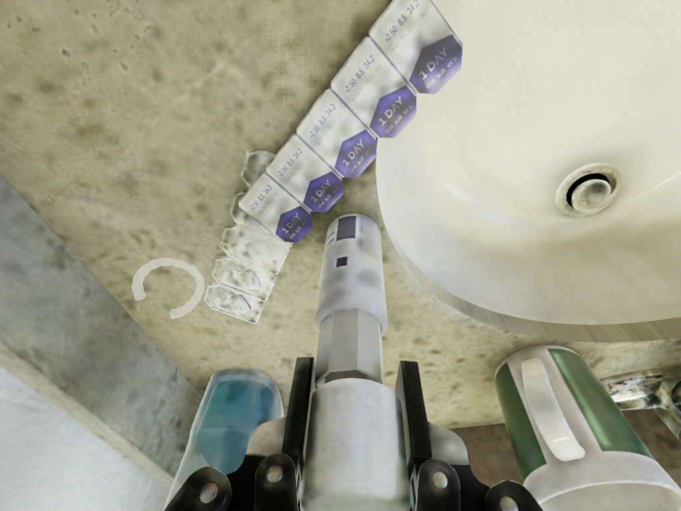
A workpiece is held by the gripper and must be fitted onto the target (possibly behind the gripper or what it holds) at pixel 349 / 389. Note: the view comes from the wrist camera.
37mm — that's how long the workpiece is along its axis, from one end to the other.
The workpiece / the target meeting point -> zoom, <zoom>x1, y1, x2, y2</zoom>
<zoom>190, 251, 450, 511</zoom>
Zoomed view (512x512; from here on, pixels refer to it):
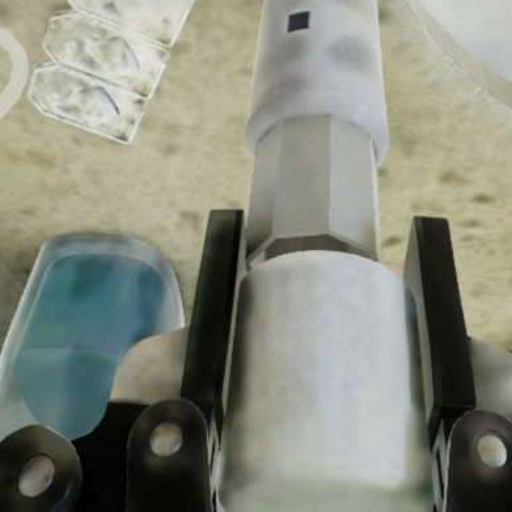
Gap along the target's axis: 0.0075 m
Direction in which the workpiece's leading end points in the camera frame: [0.05, -0.60, 0.80]
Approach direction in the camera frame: [0.05, -0.59, 0.81]
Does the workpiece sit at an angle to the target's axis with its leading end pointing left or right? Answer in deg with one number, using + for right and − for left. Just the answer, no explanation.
0
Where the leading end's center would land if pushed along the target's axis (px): (325, 263)
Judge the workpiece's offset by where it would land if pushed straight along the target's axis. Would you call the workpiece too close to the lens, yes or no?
Yes
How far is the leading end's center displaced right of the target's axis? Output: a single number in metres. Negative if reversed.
0.0025
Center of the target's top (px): (313, 273)
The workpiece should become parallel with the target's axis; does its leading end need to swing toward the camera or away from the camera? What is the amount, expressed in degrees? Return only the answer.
1 deg away
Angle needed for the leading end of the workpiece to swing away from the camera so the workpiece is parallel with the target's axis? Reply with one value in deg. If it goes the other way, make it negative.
1
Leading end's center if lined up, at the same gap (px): (312, 306)
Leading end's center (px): (325, 297)
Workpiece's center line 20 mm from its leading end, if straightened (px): (323, 402)
